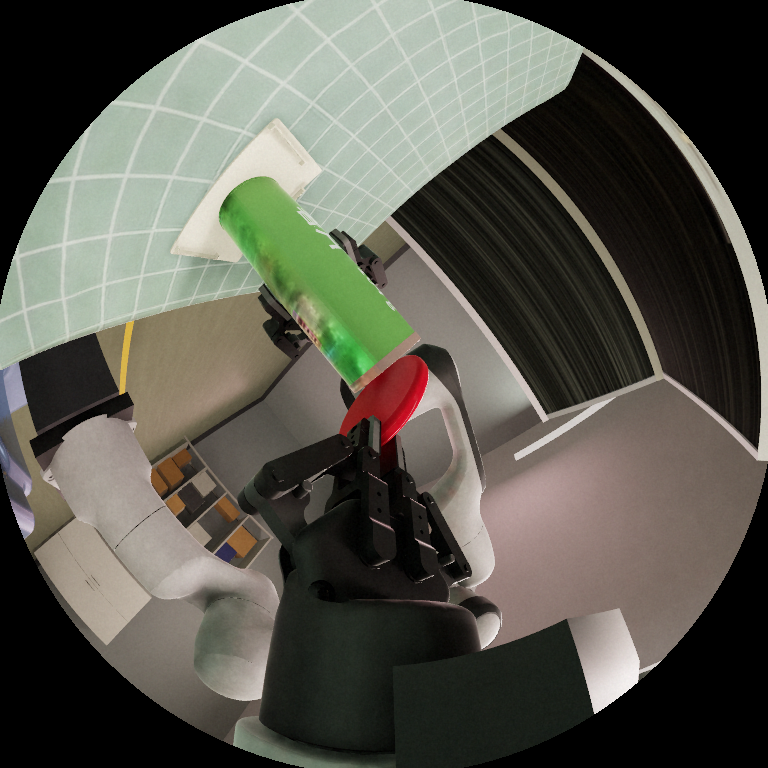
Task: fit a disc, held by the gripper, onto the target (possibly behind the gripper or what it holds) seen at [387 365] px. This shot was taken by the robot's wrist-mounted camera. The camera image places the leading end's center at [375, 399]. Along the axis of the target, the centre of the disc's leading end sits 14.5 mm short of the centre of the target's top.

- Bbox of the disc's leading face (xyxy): [336, 353, 419, 449]

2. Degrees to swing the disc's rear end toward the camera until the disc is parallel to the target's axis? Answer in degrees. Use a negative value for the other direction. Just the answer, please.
+14
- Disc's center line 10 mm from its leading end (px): [383, 406]
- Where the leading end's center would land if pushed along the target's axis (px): [363, 385]
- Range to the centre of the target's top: 21.1 cm

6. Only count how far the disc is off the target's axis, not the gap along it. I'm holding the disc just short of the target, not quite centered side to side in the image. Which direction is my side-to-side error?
Leftward.

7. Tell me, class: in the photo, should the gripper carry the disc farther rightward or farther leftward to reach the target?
It should carry it farther rightward.
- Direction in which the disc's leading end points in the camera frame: [-0.72, -0.62, -0.32]

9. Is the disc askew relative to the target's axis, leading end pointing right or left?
Left

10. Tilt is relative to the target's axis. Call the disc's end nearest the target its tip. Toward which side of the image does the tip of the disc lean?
Left
